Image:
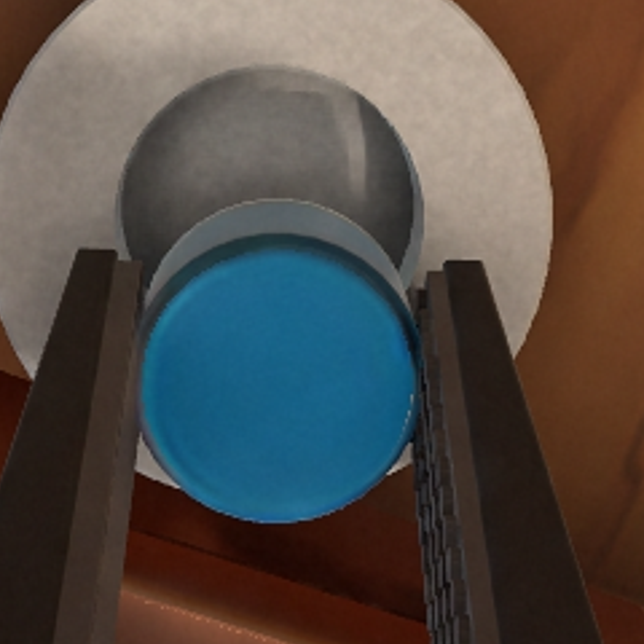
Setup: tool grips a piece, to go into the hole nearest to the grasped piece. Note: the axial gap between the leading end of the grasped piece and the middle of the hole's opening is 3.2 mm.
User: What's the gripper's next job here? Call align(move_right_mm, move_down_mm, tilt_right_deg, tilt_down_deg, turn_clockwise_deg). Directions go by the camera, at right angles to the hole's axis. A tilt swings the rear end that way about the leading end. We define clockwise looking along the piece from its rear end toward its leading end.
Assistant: align(-0.7, -12.8, 1, -4, 0)
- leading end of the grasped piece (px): [276, 330]
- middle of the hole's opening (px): [269, 219]
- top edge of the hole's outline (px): [269, 64]
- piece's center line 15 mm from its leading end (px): [277, 367]
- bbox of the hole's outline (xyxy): [114, 65, 424, 373]
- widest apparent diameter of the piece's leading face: 269 px
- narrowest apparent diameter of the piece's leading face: 261 px
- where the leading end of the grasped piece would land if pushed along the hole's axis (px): [275, 324]
